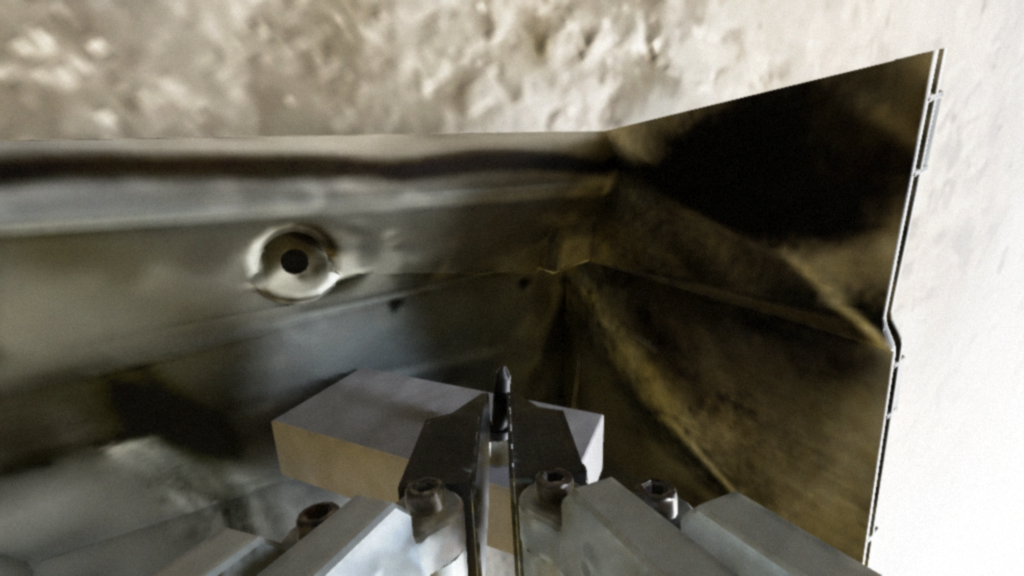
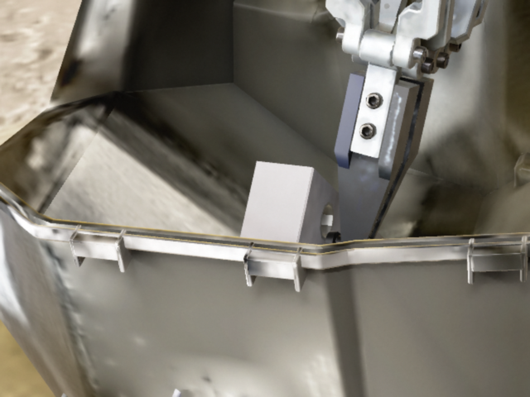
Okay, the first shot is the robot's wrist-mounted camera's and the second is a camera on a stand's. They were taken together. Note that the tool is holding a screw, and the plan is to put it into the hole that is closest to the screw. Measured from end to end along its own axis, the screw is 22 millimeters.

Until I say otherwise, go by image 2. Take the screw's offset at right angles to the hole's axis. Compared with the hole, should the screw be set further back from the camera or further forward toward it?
Further forward
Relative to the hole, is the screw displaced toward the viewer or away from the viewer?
Away from the viewer
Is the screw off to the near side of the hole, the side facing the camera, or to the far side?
far
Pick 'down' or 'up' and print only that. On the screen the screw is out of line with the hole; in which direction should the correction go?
up
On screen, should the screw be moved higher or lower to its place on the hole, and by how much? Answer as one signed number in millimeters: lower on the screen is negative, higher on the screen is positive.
+6.5 mm
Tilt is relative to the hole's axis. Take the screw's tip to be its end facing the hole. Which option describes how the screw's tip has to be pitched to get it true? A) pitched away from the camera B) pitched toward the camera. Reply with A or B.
B
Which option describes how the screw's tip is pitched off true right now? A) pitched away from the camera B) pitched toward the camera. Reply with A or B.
A
